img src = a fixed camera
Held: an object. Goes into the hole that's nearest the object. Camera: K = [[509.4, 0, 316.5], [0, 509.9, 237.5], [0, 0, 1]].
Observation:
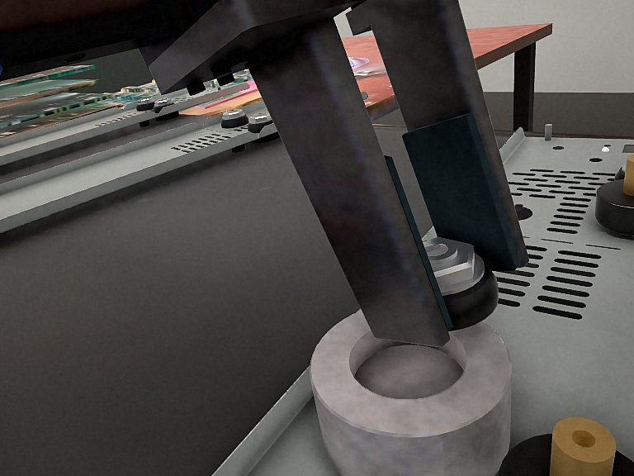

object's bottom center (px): (440, 298)
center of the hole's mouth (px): (406, 356)
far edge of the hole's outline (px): (405, 321)
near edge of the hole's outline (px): (407, 399)
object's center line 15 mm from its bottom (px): (434, 249)
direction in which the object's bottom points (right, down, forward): [0.21, 0.89, 0.41]
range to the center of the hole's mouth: 14.6 cm
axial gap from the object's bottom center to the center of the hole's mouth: 14.3 mm
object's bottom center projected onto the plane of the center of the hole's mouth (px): (442, 340)
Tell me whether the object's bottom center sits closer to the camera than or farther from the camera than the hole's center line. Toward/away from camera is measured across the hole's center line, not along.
farther
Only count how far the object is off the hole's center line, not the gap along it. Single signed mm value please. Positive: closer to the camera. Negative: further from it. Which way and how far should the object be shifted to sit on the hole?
6.4
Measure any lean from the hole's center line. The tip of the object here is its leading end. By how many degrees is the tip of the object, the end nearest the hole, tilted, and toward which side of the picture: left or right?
3° to the right
